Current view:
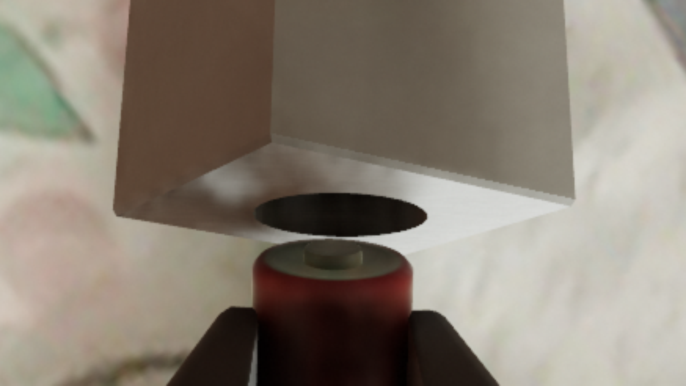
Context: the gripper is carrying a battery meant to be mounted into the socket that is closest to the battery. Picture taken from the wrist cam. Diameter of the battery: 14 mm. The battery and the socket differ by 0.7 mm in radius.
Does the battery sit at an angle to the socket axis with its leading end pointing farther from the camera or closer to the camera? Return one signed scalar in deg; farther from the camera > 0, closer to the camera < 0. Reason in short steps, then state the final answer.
If it were straight, the battery would be seen about 77° from end-on
It's seen about 106° from end-on
Its back end leans 106 - 77 = 29° farther from the camera, so its leading end points closer to the camera
Final answer: -29
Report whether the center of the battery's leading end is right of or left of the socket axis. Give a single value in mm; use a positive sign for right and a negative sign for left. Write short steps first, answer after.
Leading end at (333,245), socket at (340,216)
Gap along the axis ≈ 3.0 mm
Pushed straight in, it lands at (333,211)
Its miss has a component of 6.5 px left
Scale that way ≈ 11.31 px/mm
Offset = 6.5 / 11.31 = 0.6 mm
Final answer: -0.6
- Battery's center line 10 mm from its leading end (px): (330,356)
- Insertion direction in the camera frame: [0.03, -0.93, 0.38]
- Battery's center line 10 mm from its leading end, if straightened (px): (331,362)
